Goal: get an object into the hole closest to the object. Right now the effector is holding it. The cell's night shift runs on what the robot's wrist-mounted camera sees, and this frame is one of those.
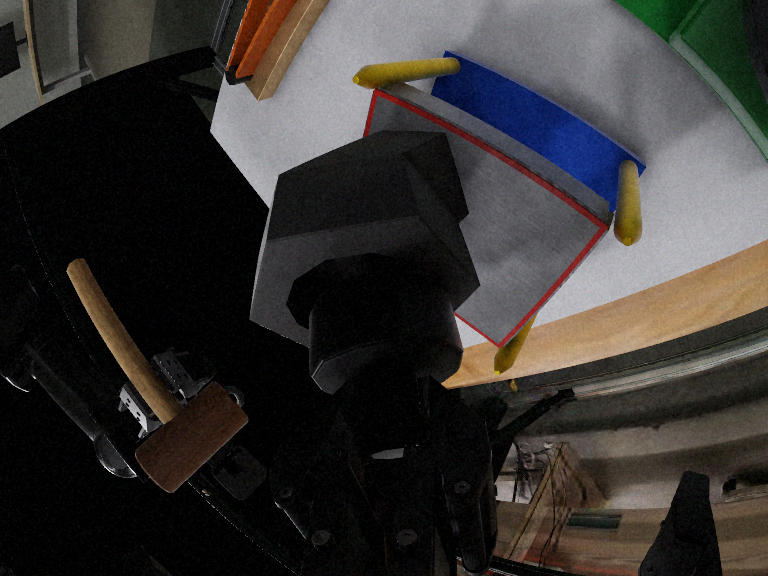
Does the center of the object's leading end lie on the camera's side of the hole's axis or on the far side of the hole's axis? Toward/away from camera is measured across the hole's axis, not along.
Far side
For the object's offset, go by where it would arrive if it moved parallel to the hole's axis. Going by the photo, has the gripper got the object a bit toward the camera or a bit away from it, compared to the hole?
A bit away from the camera, 4 mm.
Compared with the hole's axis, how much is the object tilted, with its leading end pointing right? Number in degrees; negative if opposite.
-1
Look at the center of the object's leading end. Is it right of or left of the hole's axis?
Right
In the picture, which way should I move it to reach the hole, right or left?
left
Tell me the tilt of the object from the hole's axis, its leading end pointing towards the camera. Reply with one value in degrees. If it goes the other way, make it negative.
0
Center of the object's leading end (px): [379, 311]
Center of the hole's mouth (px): [361, 304]
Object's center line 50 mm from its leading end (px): [395, 426]
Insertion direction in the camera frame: [-0.11, -0.79, 0.60]
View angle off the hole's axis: 56 degrees
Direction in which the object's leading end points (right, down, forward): [-0.12, -0.79, 0.60]
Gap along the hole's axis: 2 mm
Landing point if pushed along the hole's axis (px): [379, 307]
